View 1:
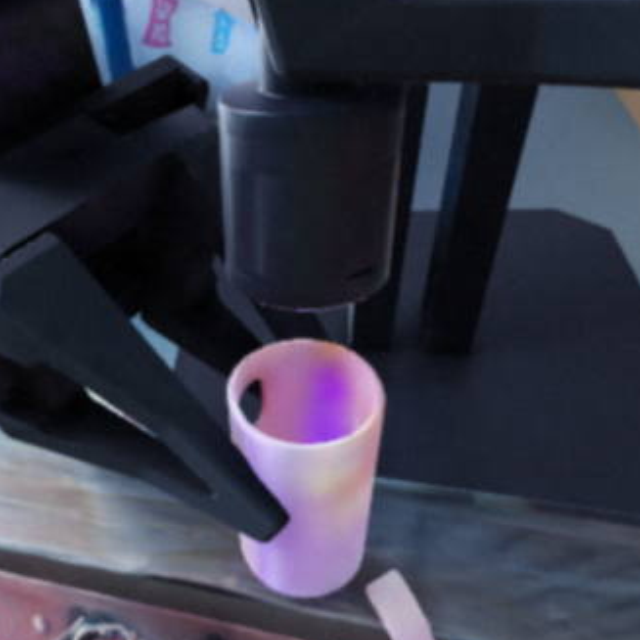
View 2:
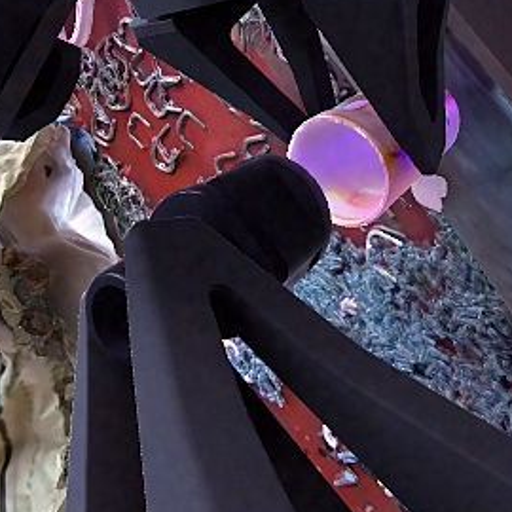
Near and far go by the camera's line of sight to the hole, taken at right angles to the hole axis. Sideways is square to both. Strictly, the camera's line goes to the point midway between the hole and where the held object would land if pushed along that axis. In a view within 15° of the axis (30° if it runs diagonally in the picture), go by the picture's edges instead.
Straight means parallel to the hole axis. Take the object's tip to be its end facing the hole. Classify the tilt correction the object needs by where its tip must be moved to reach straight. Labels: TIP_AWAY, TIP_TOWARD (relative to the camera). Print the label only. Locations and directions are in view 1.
TIP_AWAY

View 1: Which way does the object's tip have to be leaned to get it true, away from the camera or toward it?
Away

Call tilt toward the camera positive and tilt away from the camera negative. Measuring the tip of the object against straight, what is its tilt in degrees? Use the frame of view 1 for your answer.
+10°
